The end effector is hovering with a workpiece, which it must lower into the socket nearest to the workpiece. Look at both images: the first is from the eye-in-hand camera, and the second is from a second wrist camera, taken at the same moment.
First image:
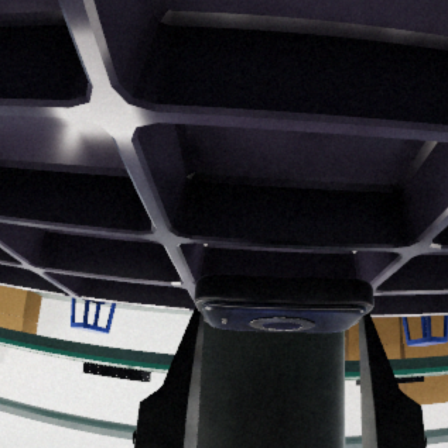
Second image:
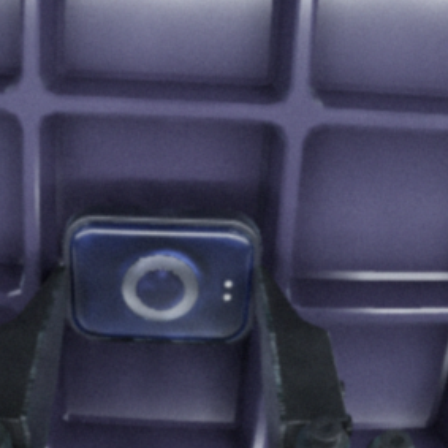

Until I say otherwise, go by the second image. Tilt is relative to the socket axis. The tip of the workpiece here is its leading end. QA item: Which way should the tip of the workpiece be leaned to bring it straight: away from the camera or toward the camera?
The tip should be leaned 4° away from the camera.

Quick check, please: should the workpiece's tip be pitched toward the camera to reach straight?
No

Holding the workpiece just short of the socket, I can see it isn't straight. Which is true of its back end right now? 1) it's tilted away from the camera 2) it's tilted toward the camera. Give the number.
1

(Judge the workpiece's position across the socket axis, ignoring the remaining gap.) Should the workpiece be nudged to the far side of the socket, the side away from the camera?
No

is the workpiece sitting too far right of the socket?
yes

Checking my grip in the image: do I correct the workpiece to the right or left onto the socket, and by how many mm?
Left, 1.9 mm

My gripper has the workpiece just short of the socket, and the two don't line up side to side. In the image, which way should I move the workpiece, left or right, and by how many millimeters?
Left, 1.9 mm
